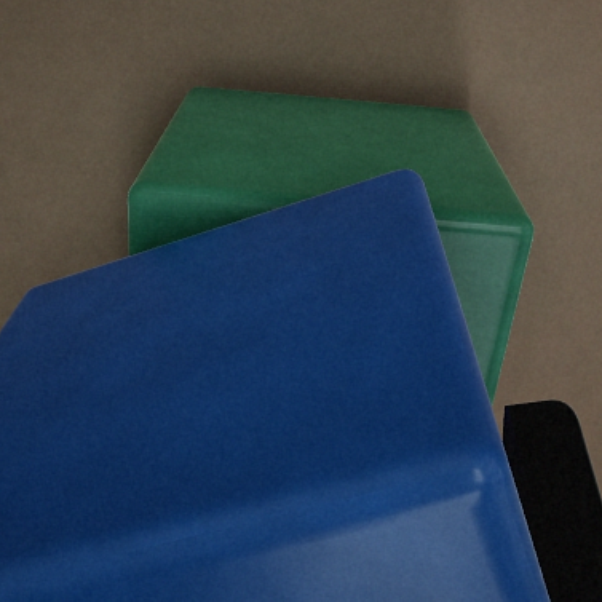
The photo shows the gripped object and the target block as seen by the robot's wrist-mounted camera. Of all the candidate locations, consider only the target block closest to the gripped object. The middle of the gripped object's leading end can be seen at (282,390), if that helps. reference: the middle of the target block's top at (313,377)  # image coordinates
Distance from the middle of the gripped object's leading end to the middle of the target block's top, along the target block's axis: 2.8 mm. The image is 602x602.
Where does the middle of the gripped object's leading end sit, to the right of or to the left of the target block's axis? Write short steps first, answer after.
Leading end at (282,390), target block at (313,377)
Gap along the axis ≈ 2.8 mm
Pushed straight on, it lands at (283,377)
Its miss has a component of 29.8 px left
Scale that way ≈ 7.51 px/mm
Offset = 29.8 / 7.51 = 4.0 mm
So: Left

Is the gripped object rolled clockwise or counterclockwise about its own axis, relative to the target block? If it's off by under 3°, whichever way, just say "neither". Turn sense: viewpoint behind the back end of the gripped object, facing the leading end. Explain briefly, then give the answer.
Across its leading end, its midline runs from (112,436) to (469,338)
Matched to the target block, that would run from (93,374) to (472,405)
So it's rolled about 24° counterclockwise
So: Counterclockwise

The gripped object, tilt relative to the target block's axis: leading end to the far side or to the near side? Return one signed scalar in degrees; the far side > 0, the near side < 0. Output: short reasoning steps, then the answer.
If it were straight, the gripped object would be seen about 36° from end-on
It's seen about 36° from end-on
Its back end leans 36 - 36 = 0°
So: 0

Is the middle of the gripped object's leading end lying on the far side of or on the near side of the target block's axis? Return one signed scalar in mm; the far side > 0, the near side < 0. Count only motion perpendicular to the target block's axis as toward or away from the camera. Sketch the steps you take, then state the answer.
Leading end at (282,390), target block at (313,377)
Gap along the axis ≈ 2.8 mm
Pushed straight on, it lands at (283,377)
Its miss has a component of 1.5 px to the far side
Scale that way ≈ 6.2 px/mm
Offset = 1.5 / 6.2 = 0.2 mm
So: 0.2
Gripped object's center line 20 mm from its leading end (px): (274,499)
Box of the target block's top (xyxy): [123, 188, 540, 529]
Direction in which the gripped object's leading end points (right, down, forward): [0.03, -0.47, 0.88]
